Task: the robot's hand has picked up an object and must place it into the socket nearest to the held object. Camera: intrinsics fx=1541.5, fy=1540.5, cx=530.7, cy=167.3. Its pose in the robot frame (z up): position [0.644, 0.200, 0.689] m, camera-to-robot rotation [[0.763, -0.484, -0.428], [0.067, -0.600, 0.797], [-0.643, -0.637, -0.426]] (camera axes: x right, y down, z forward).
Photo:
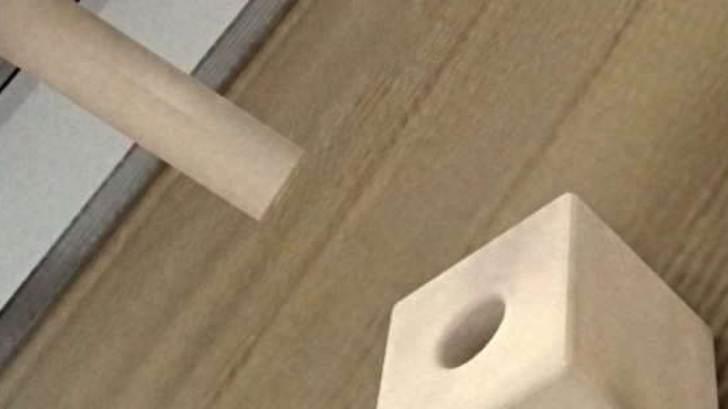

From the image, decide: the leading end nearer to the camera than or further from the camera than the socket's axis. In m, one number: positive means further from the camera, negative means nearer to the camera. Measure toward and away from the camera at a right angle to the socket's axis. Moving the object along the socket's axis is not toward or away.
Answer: +0.001
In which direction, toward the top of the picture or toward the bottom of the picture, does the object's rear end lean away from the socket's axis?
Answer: Down
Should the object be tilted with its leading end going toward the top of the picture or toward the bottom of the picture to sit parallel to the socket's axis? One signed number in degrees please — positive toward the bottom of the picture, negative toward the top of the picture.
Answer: +9
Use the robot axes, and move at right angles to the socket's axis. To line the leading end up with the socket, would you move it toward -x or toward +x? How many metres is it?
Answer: 0.002 m +x
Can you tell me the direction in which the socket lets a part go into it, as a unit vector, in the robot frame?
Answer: [0.00, 0.00, -1.00]
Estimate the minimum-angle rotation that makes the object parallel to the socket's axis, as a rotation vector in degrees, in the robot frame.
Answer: [12, 19, 0]
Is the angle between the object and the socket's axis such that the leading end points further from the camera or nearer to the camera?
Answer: Nearer
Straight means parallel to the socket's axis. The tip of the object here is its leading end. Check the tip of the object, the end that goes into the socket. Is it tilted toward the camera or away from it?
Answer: Toward the camera
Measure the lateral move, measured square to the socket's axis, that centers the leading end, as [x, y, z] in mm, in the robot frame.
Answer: [1.9, 0.3, 0.0]
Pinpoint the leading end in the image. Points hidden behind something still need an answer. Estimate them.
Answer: [285, 188]
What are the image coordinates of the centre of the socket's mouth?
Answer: [467, 328]
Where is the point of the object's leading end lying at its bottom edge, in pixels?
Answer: [262, 223]
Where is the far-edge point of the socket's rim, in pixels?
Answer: [452, 315]
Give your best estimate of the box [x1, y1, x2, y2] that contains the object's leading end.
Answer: [262, 152, 308, 223]
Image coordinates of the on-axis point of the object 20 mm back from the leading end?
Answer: [123, 83]
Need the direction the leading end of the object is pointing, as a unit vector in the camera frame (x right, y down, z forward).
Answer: [0.83, 0.55, 0.09]
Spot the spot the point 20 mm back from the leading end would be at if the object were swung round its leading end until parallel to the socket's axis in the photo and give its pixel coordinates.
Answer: [143, 61]
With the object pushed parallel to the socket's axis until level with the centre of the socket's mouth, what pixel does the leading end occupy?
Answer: [454, 338]
